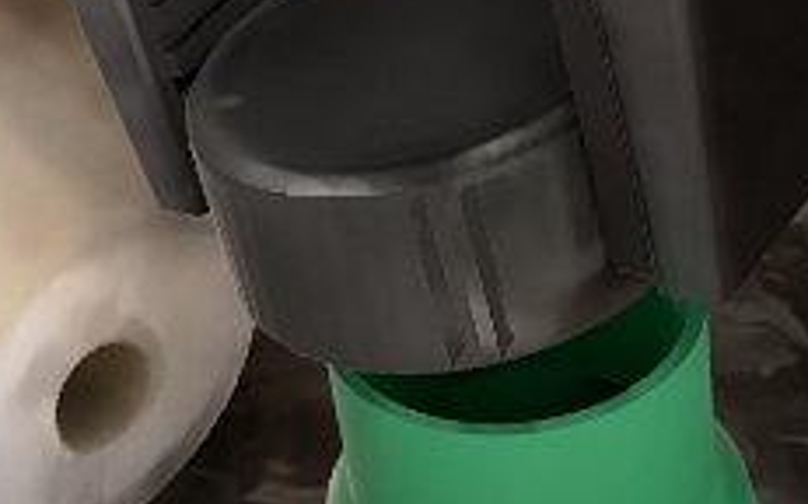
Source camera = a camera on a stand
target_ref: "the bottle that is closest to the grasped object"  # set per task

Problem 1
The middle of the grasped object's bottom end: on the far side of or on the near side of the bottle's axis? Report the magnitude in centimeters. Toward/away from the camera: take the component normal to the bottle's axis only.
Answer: 0.7 cm to the far side

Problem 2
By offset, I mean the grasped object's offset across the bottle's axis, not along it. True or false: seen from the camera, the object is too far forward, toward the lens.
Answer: False

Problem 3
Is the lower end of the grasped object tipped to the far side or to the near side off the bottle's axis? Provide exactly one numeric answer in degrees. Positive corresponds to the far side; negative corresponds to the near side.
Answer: -3

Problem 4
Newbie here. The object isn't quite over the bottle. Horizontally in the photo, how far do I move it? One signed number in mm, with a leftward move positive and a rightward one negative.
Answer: -3 mm

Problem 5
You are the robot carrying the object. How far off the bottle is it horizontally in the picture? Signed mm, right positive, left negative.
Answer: -3 mm

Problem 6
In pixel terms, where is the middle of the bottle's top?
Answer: (507,307)

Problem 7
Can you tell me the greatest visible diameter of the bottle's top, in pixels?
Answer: 388

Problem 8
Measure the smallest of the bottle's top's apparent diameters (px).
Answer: 239

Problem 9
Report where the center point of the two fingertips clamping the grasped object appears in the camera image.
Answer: (475,161)

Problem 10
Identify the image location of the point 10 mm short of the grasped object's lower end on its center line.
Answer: (431,125)

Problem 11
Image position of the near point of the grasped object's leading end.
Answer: (474,370)

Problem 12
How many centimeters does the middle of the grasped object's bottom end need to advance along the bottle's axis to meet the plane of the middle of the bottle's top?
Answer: 0.3 cm

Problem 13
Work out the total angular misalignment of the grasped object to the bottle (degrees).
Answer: 6
